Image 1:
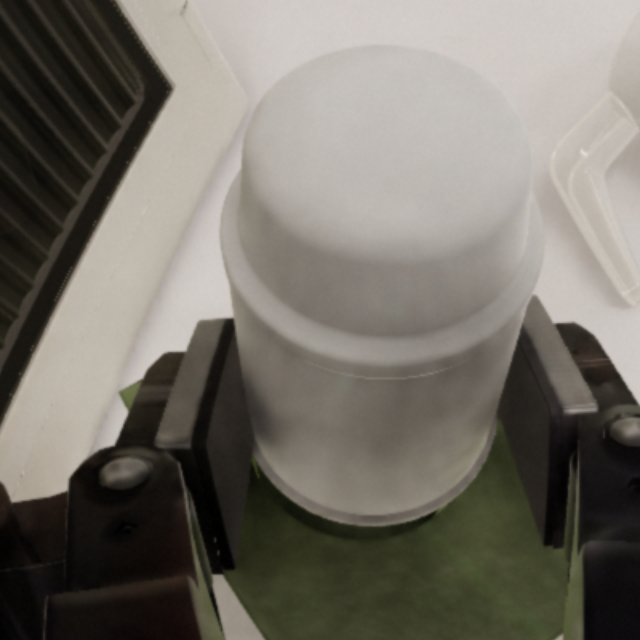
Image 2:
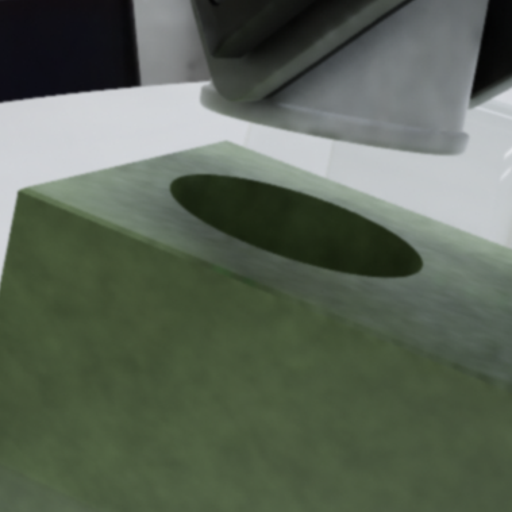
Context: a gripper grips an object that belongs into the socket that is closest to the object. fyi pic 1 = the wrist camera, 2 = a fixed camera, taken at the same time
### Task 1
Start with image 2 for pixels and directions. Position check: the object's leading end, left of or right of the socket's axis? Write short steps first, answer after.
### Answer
Leading end at (330, 132), socket at (297, 222)
Gap along the axis ≈ 15.9 mm
Pushed straight in, it lands at (301, 223)
Its miss has a component of 3.8 px right
Scale that way ≈ 5.91 px/mm
Offset = 3.8 / 5.91 = 0.6 mm
Final answer: Right

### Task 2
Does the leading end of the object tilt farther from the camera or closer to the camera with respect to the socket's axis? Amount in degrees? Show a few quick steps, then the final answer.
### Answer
If it were straight, the object would be seen about 81° from end-on
It's seen about 86° from end-on
Its back end leans 86 - 81 = 5° farther from the camera, so its leading end points closer to the camera
Final answer: Closer, 5 degrees

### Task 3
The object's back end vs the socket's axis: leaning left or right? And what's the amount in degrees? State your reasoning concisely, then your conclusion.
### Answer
Leading end at (330, 132)
10 mm back along its center line: (344, 68)
If it were straight, that would be at (350, 70)
The difference has a component of 6.8 px left
At about 6.29 px/mm, that's 6.8 / 6.29 = 1.1 mm
Its back end leans asin(1.1 / 10) = 6° that way, so its leading end points right
Final answer: Left, 6 degrees
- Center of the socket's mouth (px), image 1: (361, 427)
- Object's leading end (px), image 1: (369, 407)
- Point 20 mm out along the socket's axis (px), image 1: (368, 399)
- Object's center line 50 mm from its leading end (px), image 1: (387, 240)
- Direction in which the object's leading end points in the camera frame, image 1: [-0.08, 0.66, 0.75]
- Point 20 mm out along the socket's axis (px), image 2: (335, 105)
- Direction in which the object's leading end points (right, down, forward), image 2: [-0.19, 0.92, 0.33]
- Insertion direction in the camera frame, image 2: [-0.29, 0.87, 0.41]
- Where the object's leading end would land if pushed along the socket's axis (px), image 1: (364, 429)

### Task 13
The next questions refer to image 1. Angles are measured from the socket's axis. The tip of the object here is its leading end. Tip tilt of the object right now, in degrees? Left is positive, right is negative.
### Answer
-2°

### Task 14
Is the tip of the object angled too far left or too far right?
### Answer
Too far right
